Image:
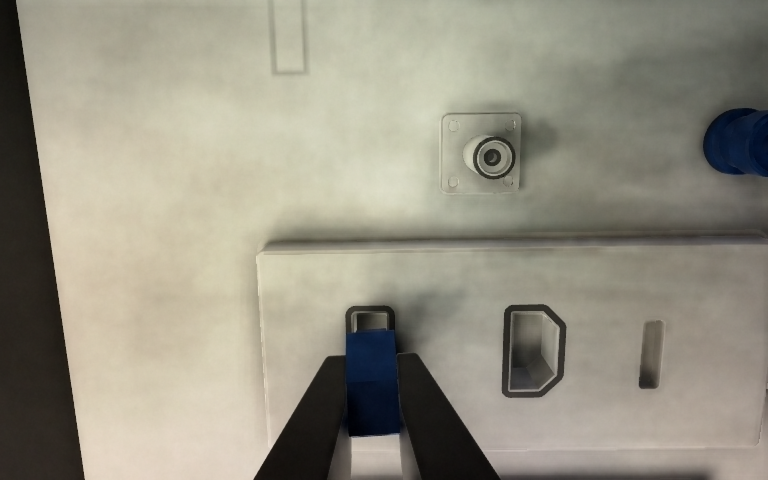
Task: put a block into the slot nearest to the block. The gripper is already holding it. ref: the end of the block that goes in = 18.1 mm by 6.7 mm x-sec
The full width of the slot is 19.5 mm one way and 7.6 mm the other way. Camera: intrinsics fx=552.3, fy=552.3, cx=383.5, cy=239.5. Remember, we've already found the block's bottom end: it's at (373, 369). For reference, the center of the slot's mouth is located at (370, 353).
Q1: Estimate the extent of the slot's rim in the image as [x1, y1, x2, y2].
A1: [353, 313, 388, 393]
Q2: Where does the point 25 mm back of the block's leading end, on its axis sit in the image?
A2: (373, 406)
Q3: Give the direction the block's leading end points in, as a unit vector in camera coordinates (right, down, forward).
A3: [-0.01, -0.03, 1.00]
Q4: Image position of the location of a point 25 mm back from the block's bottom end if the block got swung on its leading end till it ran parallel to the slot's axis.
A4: (370, 431)
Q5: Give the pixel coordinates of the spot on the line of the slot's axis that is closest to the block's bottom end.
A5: (370, 362)
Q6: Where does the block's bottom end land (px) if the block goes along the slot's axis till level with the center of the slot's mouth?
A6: (374, 361)
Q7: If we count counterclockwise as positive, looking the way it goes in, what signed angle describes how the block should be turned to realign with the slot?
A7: -3°
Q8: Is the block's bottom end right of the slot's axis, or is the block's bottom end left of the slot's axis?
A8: right
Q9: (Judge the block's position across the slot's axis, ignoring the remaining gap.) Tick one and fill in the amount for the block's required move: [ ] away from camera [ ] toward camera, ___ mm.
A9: Toward camera, 1.7 mm
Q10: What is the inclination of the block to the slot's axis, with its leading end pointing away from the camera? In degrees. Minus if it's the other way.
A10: 11
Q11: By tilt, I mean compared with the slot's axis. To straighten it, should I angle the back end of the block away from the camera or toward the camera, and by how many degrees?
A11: Away from the camera, 11 degrees
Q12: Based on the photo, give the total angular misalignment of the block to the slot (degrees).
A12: 11 degrees
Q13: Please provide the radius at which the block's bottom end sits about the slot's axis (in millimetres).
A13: 1.9 mm
